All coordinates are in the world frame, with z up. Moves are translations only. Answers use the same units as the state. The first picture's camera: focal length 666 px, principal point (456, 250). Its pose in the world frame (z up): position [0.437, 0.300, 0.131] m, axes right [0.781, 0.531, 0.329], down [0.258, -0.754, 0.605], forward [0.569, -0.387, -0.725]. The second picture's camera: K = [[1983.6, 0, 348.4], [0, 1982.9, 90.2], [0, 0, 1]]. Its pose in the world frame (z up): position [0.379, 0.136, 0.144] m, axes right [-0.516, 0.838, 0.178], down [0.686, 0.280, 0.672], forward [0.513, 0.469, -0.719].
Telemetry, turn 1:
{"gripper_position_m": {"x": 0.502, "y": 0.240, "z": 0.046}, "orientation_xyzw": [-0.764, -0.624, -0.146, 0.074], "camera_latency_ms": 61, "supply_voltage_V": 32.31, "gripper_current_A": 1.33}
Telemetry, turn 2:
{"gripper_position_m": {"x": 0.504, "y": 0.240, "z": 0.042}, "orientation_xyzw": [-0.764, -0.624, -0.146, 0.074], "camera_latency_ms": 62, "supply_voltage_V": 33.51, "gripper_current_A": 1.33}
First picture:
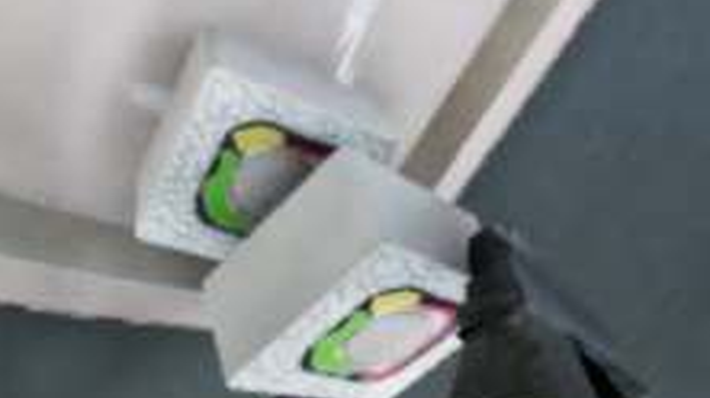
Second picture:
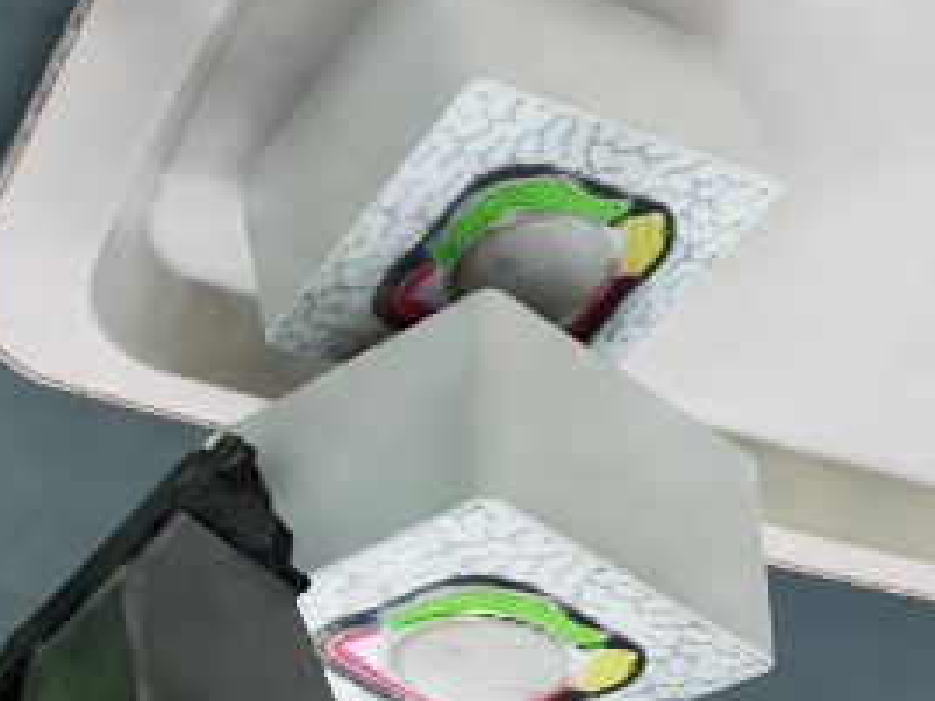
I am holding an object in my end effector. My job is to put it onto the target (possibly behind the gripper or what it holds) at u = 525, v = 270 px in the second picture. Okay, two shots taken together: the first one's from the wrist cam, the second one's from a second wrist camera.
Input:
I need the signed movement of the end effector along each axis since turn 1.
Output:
{"x": 0.002, "y": 0.000, "z": -0.004}
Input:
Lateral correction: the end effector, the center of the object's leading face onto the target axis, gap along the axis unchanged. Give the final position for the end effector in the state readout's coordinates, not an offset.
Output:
{"x": 0.491, "y": 0.240, "z": 0.042}
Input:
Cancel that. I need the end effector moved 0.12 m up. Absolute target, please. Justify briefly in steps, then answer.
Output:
Now at {"x": 0.504, "y": 0.240, "z": 0.042}
Move by {"x": 0.000, "y": 0.000, "z": 0.120}
x: 0.504 + 0.000 = 0.504
y: 0.240 + 0.000 = 0.240
z: 0.042 + 0.120 = 0.162
So: {"x": 0.504, "y": 0.240, "z": 0.162}
